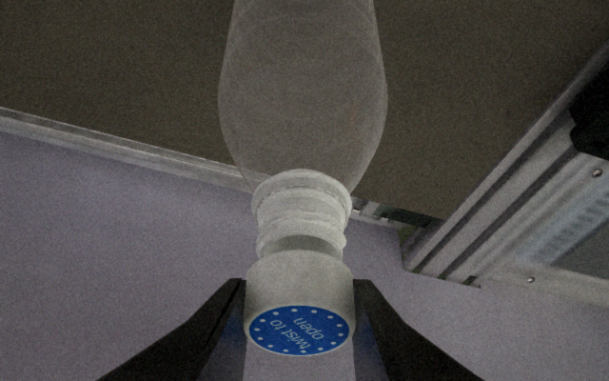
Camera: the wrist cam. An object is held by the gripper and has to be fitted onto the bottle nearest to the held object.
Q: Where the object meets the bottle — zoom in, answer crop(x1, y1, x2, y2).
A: crop(190, 180, 360, 350)
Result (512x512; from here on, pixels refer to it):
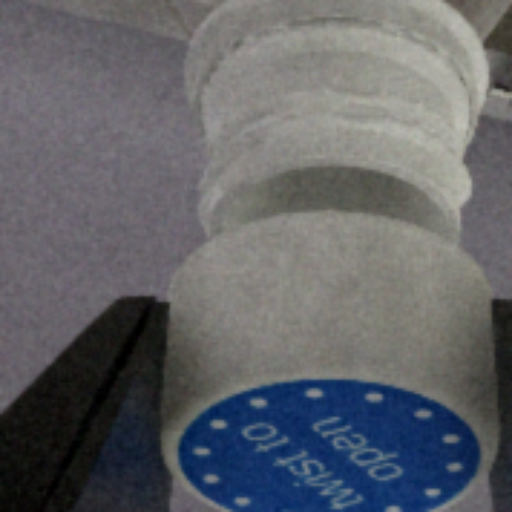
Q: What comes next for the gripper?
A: Move the object 2.0 mm away from the camera. Then guide it straight on.
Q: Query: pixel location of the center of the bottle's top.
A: (334, 236)
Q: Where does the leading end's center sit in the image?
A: (330, 308)
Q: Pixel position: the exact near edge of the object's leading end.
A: (332, 209)
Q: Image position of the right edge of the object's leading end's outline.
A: (493, 310)
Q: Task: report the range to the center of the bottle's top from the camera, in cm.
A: 16.0 cm
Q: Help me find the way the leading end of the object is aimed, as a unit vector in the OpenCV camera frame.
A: [0.00, -0.73, 0.69]
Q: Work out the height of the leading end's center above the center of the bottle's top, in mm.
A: 9.6
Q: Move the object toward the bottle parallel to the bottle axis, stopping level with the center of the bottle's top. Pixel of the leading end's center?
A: (332, 224)
